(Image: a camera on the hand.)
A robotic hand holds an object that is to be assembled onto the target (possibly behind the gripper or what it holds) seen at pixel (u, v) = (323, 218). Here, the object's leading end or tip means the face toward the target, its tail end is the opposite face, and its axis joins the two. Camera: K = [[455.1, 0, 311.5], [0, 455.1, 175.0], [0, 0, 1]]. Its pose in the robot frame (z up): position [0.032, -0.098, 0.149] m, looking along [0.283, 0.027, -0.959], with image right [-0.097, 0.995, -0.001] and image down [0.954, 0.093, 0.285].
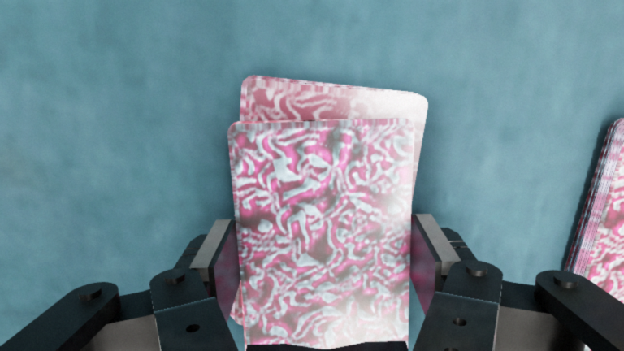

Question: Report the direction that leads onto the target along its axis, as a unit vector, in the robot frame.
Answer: [0.00, 0.00, -1.00]
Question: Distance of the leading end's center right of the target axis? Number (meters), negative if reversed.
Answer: -0.0006
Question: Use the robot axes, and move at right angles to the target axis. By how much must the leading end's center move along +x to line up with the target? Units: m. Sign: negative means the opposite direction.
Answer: -0.0104
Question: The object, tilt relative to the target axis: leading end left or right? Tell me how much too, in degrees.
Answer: Right, 1 deg
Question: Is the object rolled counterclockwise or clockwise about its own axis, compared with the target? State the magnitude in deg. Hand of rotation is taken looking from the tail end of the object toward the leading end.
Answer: Counterclockwise, 7 deg
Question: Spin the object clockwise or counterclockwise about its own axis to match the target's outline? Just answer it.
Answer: Clockwise
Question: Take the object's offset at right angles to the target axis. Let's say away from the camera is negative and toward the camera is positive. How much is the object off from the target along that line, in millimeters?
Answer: -10.5 mm
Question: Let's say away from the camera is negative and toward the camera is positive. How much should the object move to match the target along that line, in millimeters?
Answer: +10.5 mm
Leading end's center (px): [323, 250]
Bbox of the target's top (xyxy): [230, 76, 431, 338]
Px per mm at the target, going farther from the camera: 2.7
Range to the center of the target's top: 15.6 cm
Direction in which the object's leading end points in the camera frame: [0.01, -0.28, 0.96]
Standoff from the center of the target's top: 0.0030 m
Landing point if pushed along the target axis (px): [323, 246]
